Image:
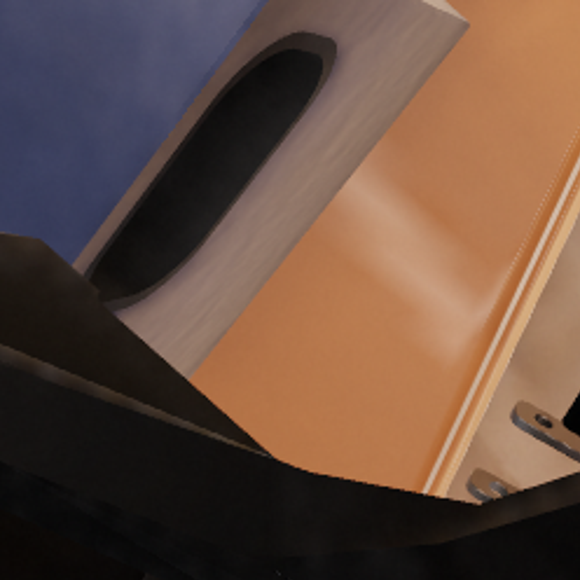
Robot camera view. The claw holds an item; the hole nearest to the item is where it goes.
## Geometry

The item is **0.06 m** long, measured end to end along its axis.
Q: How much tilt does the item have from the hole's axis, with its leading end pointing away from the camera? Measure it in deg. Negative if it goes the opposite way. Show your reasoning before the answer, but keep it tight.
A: If it were straight, the item would be seen about 91° from end-on
It's seen about 97° from end-on
Its rear end leans 97 - 91 = 6° farther from the camera, so its leading end points closer to the camera
So: -6
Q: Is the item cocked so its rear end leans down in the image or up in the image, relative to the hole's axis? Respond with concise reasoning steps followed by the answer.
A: Leading end at [490, 443]
10 mm back along its center line: [551, 478]
If it were straight, that would be at [544, 490]
The difference has a component of 14.3 px up in the image
At about 7.09 px/mm, that's 14.3 / 7.09 = 2.0 mm
Its rear end leans asin(2.0 / 10) = 12° that way, so its leading end points down in the image
So: Up
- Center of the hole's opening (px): [208, 179]
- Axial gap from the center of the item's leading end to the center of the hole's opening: 53.4 mm
